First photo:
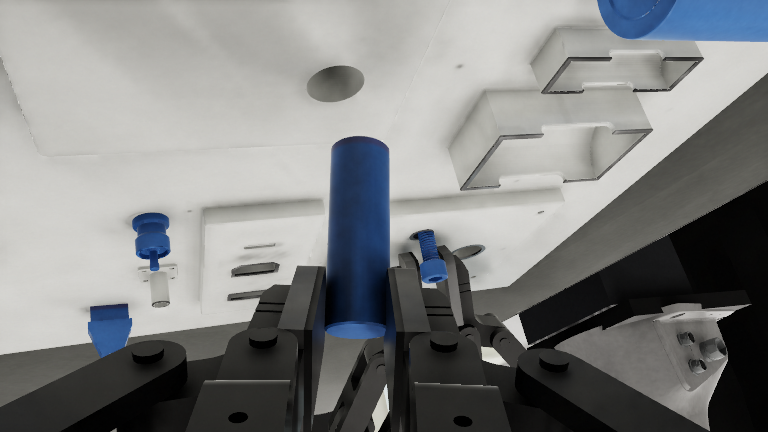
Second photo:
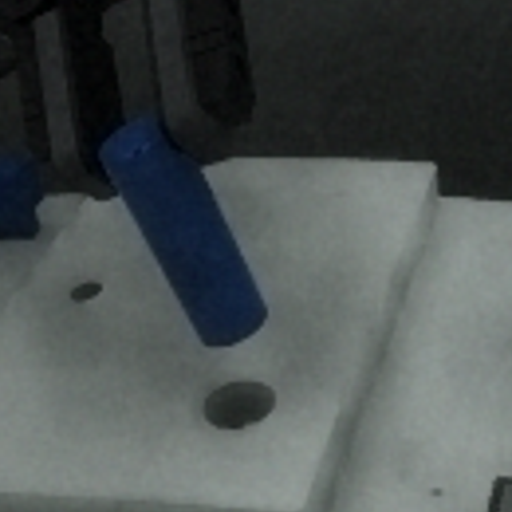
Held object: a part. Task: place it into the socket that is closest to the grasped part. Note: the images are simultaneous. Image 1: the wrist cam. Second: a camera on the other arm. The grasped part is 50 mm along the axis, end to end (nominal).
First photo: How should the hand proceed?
Tilt the part's back end 13° to the right, pivoting on its leading end. Move the part 2.5 mm to the left. Then slide it straight in.
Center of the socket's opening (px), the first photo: (335, 84)
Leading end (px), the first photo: (360, 149)
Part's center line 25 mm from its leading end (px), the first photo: (358, 234)
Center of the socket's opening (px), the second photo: (239, 403)
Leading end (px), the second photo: (233, 324)
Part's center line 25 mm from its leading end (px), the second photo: (187, 235)
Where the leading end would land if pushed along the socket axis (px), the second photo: (250, 402)
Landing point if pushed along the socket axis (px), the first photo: (344, 83)

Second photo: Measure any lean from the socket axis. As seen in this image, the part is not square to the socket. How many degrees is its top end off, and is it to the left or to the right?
13 degrees, to the left

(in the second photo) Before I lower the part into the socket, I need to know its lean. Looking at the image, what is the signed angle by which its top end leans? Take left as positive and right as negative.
13°

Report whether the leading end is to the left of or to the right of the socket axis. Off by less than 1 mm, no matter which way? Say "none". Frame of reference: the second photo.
Right
